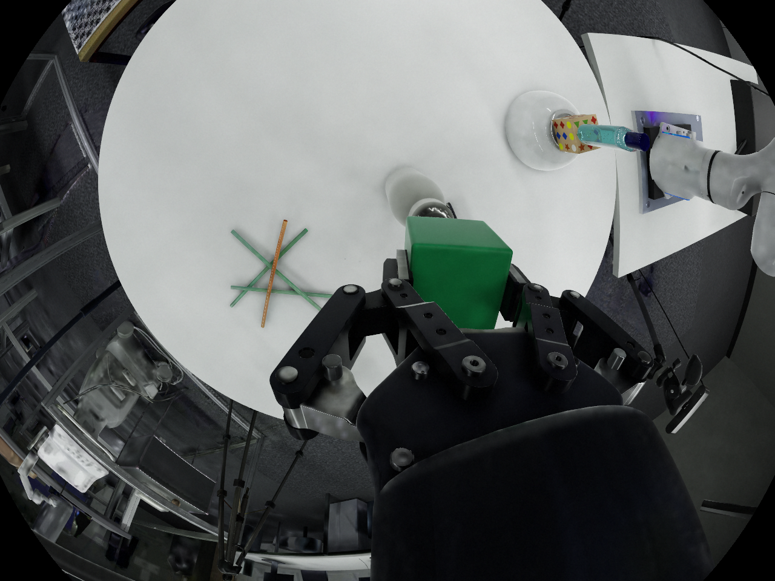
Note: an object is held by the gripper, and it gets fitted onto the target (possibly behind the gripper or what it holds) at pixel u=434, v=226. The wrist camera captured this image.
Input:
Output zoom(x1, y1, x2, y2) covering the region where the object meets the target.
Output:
zoom(380, 180, 560, 360)
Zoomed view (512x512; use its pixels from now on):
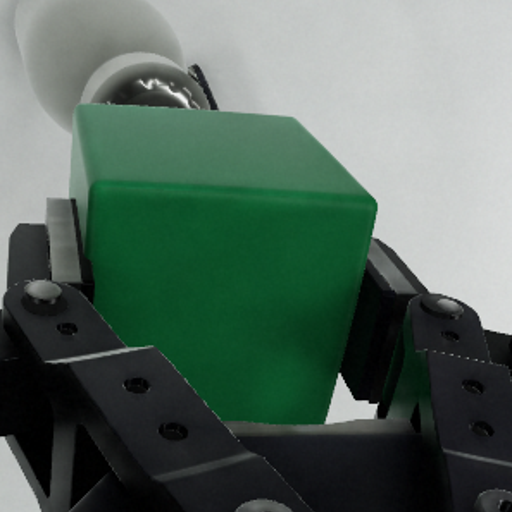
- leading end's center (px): (176, 213)
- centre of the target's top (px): (155, 132)
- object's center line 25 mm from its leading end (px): (196, 262)
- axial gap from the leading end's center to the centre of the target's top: 87.1 mm
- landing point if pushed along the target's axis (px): (116, 115)
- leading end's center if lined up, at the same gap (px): (229, 236)
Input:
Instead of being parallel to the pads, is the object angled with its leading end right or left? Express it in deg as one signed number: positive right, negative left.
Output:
0
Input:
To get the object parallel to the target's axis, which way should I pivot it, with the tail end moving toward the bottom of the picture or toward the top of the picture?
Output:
up
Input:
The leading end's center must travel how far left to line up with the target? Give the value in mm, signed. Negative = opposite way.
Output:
-12.9
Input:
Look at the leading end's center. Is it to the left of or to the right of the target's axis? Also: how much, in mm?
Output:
left, 12.9 mm
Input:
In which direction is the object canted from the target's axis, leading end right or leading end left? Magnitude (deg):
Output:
right, 3°
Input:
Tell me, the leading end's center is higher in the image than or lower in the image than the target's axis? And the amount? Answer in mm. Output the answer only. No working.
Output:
higher, 5.6 mm
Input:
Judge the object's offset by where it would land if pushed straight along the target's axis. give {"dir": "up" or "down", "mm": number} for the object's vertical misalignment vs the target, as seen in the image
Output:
{"dir": "up", "mm": 5.6}
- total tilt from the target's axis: 4°
